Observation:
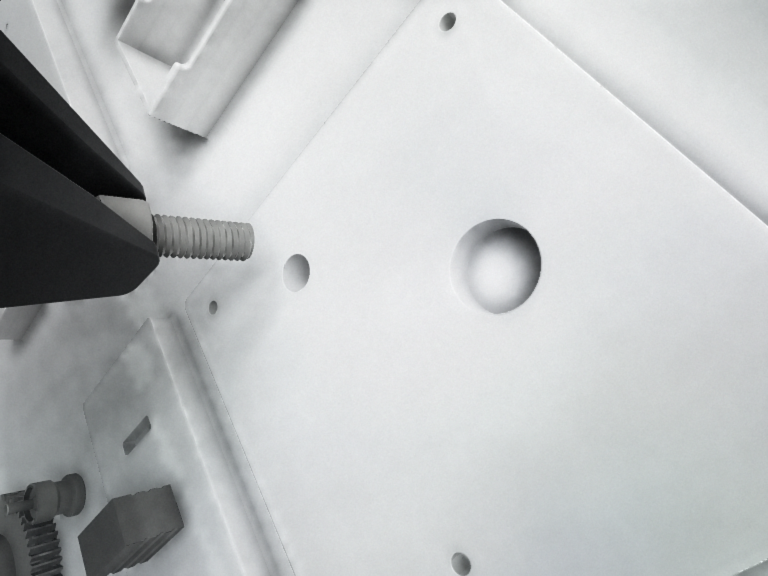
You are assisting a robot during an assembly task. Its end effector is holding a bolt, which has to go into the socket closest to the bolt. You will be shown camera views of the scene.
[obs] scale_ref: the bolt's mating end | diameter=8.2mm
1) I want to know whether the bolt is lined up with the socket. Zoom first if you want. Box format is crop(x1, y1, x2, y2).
crop(100, 140, 340, 380)
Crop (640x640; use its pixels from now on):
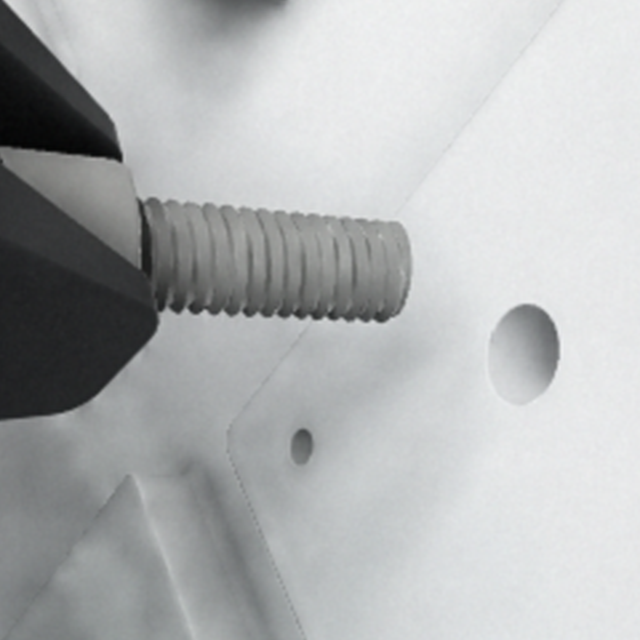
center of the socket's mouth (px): (520, 354)
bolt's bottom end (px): (391, 272)
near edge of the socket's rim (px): (556, 361)
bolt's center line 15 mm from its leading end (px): (195, 258)
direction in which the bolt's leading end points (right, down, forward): [0.78, 0.01, 0.63]
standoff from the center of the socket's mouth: 14.9 mm
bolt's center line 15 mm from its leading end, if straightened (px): (222, 236)
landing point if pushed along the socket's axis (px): (524, 300)

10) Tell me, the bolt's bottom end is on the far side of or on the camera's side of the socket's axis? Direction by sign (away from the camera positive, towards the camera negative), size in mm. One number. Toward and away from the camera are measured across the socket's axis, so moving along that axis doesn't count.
0.8

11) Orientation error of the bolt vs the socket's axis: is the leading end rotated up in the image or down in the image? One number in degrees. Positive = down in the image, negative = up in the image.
-7

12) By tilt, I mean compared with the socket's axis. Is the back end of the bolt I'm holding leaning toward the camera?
No.

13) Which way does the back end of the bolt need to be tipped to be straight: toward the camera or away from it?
The back end needs to be tipped toward the camera.
